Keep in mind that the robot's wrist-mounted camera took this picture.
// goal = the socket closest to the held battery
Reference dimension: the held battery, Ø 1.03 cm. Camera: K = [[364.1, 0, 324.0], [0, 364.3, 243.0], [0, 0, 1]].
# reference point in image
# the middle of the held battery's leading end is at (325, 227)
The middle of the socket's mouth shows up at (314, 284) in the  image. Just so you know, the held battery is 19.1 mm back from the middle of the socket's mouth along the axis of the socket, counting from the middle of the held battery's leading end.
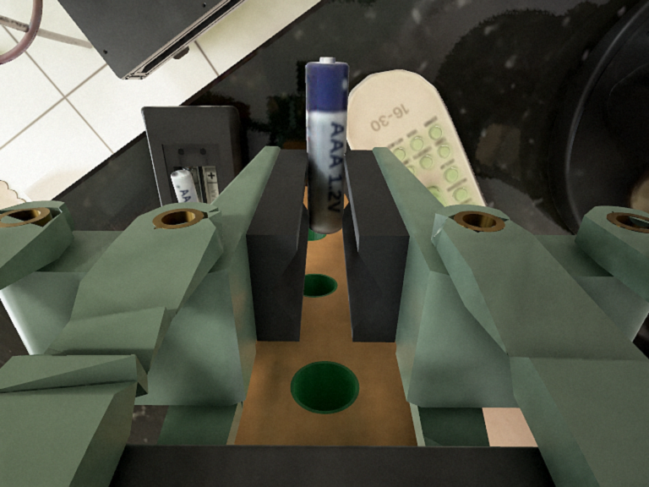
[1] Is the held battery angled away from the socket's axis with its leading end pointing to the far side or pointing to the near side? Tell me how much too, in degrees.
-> 5° to the far side
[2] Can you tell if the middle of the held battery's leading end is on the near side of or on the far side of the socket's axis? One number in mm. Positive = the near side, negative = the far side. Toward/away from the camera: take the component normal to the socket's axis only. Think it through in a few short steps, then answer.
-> Leading end at (325, 227), socket at (314, 284)
Gap along the axis ≈ 19.1 mm
Pushed straight in, it lands at (324, 284)
Its miss has a component of 0.7 px to the far side
Scale that way ≈ 1.64 px/mm
Offset = 0.7 / 1.64 = 0.4 mm
So: -0.4
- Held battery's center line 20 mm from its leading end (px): (326, 160)
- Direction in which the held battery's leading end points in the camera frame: [-0.01, 0.87, 0.49]
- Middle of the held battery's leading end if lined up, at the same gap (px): (314, 228)
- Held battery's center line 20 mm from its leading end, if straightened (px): (326, 159)
